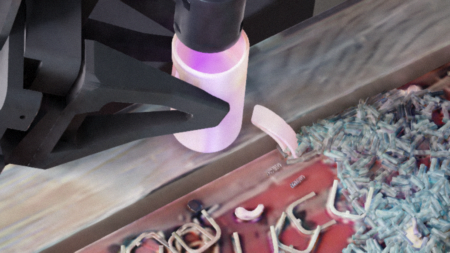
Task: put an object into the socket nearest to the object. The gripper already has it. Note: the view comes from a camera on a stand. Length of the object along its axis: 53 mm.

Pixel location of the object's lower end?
(207, 27)

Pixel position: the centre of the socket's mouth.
(210, 44)

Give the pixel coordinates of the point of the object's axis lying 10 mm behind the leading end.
(209, 11)

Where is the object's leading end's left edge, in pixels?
(173, 24)

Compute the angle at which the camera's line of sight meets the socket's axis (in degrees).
36

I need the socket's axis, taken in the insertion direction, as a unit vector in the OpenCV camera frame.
[-0.04, 0.54, 0.84]

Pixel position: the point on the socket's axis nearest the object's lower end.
(211, 32)

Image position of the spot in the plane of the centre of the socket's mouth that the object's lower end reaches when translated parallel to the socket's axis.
(207, 40)

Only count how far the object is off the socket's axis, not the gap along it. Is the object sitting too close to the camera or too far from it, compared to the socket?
Too far

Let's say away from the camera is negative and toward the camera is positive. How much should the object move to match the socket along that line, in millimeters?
+2.1 mm

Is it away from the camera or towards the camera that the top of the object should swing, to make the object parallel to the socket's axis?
towards

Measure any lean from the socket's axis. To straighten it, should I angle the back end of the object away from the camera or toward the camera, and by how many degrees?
Toward the camera, 3 degrees
